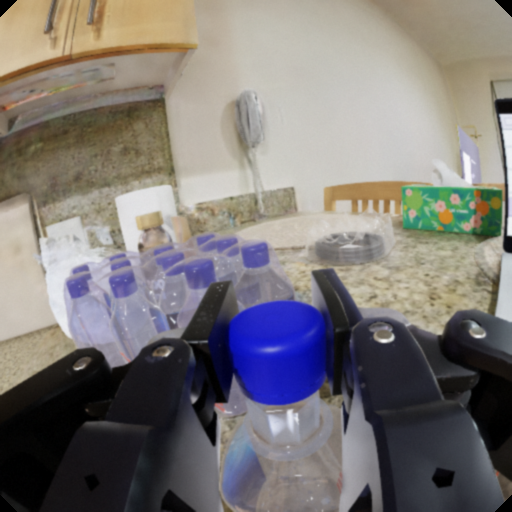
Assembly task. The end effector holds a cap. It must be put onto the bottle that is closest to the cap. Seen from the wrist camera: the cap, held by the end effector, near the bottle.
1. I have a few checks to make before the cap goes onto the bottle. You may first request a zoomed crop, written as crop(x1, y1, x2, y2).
crop(220, 290, 390, 460)
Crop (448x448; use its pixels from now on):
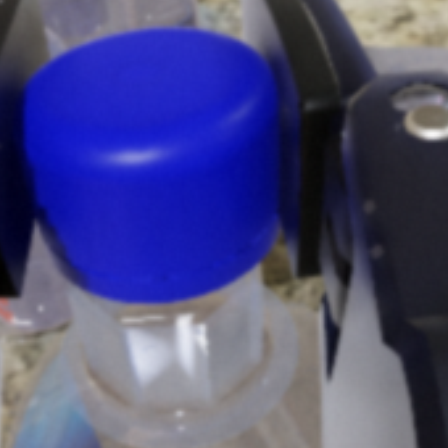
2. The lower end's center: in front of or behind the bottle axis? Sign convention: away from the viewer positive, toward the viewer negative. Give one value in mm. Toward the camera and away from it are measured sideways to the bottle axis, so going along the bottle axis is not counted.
5
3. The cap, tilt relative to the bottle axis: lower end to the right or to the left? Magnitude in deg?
0.5° right
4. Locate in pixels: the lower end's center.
(162, 217)
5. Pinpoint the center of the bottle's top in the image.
(164, 261)
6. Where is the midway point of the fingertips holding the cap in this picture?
(144, 35)
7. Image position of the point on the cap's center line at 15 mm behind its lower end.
(146, 116)
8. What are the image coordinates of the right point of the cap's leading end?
(280, 195)
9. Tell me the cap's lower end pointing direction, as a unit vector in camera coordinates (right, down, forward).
[0.16, 0.96, 0.22]
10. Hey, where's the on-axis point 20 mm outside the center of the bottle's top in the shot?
(145, 131)
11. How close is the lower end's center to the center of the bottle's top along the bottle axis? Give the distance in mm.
3 mm
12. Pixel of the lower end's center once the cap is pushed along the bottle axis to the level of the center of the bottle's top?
(164, 232)
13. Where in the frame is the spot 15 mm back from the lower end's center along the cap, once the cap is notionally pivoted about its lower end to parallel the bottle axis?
(148, 120)
